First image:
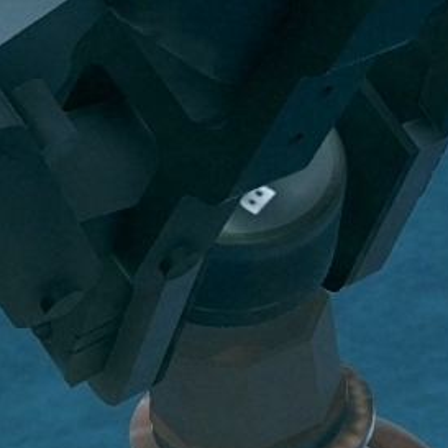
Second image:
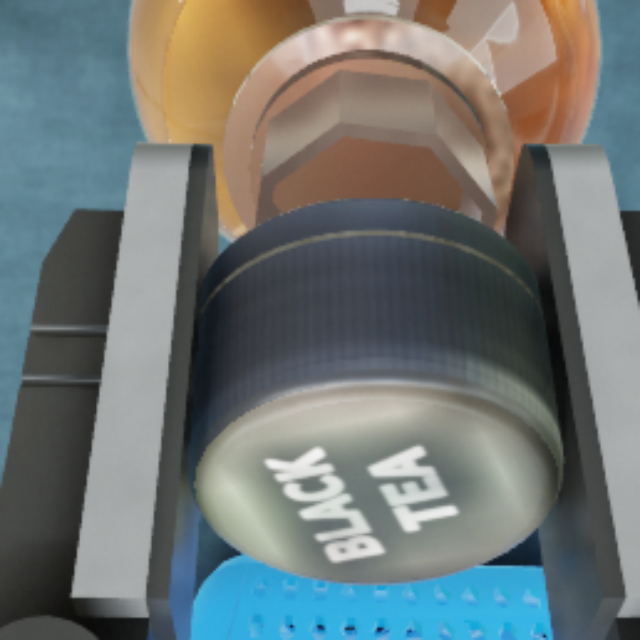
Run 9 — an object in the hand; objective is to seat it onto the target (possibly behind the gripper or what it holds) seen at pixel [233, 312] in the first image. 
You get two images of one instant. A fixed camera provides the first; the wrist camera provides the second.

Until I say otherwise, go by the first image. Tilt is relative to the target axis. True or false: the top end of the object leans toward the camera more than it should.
True

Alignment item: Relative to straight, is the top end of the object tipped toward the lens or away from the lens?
The top end is tipped 19° toward the lens.

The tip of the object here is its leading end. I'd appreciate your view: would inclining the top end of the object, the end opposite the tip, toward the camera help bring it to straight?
No

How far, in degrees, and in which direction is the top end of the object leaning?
12° to the right

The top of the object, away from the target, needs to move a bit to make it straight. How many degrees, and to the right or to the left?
12° to the left

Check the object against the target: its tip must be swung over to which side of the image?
Right

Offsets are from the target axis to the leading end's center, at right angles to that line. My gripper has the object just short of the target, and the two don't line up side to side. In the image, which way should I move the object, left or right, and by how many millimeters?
Right, 1 mm
